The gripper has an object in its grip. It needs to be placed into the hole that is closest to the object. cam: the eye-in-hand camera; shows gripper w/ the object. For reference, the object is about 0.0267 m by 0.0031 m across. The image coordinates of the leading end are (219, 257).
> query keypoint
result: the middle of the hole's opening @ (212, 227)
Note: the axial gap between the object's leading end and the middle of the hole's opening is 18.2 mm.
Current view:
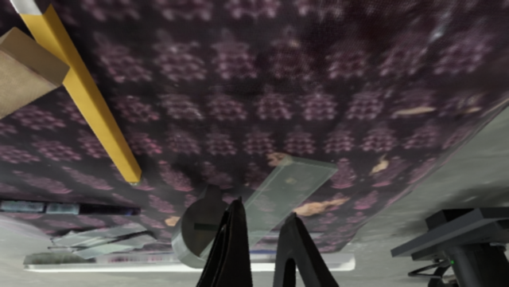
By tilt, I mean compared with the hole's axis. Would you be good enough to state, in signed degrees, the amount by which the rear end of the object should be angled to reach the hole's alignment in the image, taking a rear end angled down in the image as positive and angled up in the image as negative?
+11°
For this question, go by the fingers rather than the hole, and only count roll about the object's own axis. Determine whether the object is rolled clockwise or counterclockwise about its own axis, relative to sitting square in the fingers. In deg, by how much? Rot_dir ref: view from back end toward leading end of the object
11° counterclockwise
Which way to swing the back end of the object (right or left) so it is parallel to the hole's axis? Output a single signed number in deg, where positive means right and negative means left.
-2
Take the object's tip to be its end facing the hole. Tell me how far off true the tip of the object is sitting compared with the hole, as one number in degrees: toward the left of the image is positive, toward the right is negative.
2°
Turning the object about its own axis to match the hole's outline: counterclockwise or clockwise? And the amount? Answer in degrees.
3° clockwise
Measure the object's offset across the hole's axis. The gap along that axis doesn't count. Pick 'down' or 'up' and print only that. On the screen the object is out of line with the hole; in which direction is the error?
down
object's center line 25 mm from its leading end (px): (235, 241)
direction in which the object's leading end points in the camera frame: [-0.45, 0.63, 0.63]
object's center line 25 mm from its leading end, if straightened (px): (234, 249)
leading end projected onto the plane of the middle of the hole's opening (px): (210, 261)
